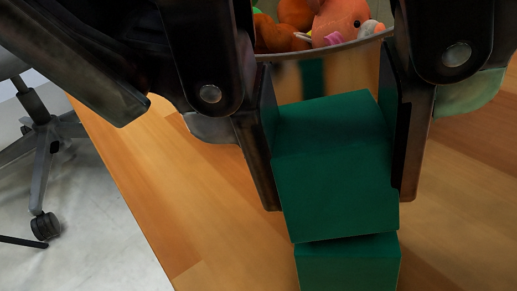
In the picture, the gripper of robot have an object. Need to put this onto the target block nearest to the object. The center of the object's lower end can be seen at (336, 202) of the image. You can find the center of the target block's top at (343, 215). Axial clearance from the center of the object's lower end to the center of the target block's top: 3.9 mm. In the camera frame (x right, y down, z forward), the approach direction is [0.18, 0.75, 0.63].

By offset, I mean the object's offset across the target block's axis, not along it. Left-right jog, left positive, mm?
-2.0 mm
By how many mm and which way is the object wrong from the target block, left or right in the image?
2.0 mm left
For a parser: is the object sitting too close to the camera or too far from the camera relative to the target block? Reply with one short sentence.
It is too far from the camera.
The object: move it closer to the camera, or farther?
Closer
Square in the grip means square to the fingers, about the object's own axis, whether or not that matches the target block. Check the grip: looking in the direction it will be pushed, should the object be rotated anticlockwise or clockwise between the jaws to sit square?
It should be rotated clockwise between the jaws.
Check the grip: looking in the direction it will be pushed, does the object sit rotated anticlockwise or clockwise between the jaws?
It sits rotated anticlockwise between the jaws.
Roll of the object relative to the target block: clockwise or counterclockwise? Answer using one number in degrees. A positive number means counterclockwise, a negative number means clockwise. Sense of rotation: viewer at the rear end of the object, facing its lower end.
7
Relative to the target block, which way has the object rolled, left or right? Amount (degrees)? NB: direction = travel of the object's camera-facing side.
right, 7°
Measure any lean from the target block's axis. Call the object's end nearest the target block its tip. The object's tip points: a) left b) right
b
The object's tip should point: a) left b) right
a
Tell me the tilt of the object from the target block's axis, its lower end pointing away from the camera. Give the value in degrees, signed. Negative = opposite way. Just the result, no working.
-6
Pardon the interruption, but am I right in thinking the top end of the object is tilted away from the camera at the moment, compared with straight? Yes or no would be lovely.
Yes
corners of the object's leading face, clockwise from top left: (287, 181), (373, 167), (400, 231), (290, 245)
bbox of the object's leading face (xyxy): [287, 167, 400, 245]
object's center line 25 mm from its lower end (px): (326, 133)
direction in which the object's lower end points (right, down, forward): [0.24, 0.82, 0.52]
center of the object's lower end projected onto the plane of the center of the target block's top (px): (336, 211)
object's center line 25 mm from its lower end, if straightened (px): (333, 138)
